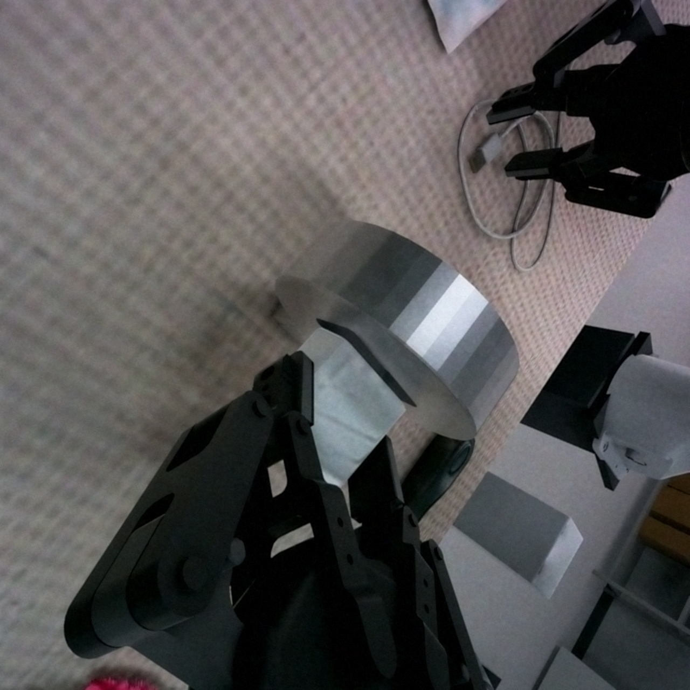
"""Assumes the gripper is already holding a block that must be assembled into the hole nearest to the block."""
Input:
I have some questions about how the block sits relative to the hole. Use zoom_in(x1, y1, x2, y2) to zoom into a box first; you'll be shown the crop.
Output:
zoom_in(280, 280, 460, 460)
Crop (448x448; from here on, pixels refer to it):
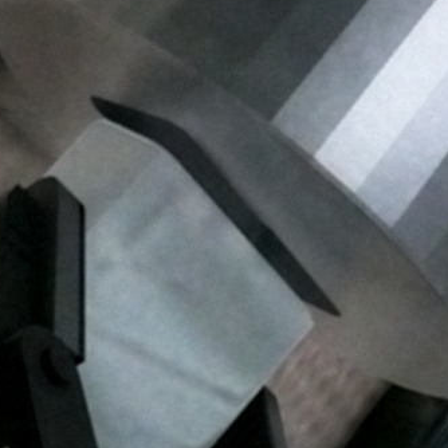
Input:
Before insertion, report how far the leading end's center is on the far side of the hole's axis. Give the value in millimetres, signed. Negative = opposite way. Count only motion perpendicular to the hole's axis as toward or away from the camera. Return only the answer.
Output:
-1
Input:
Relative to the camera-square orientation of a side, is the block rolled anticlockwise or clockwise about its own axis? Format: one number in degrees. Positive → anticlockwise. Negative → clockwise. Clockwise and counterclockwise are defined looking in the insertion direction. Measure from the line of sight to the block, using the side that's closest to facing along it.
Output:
-35
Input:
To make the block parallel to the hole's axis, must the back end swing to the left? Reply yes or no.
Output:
no
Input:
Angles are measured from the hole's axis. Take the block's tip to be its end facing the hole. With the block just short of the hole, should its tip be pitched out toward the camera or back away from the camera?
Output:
Back away from the camera
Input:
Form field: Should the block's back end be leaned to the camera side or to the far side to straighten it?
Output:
The back end should be leaned 3° to the camera side.
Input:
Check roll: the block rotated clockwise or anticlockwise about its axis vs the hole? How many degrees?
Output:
4 degrees anticlockwise
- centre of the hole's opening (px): (217, 209)
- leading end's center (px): (210, 219)
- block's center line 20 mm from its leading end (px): (137, 301)
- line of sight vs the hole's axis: 77 degrees
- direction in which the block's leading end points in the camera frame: [0.66, -0.73, 0.17]
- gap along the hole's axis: 2 mm
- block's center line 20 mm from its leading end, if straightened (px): (142, 304)
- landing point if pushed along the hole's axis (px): (218, 208)
